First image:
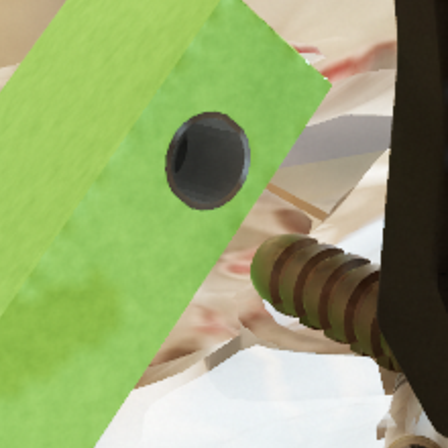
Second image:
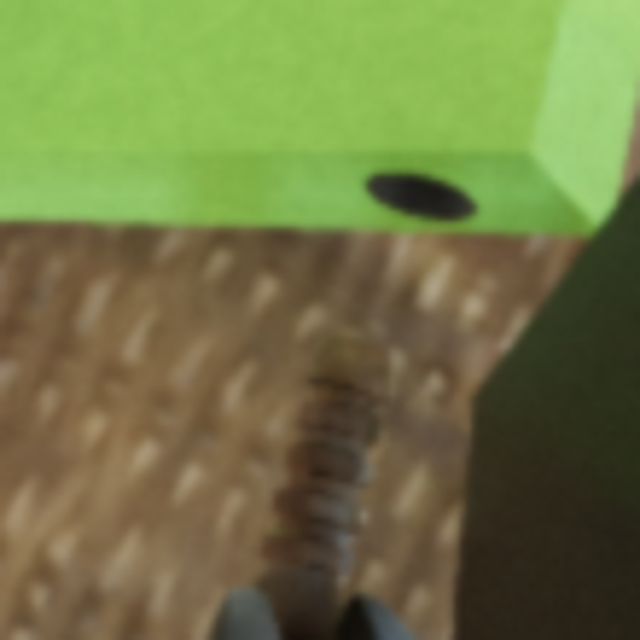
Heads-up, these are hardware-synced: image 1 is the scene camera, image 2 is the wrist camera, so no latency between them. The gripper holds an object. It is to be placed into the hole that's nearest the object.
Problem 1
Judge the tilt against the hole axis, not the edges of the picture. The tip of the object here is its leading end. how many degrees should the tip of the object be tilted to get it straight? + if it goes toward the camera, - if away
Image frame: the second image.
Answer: -5.4°
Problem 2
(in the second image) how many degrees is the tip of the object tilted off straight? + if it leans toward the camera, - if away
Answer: +5.4°
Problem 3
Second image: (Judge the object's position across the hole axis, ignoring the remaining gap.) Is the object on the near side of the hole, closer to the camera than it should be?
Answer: No
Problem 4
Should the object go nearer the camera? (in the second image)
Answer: Yes
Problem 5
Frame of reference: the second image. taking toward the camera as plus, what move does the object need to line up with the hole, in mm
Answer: +9.5 mm
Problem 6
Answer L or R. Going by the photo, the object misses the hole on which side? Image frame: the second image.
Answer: L
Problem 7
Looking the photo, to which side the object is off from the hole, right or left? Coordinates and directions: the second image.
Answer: Left
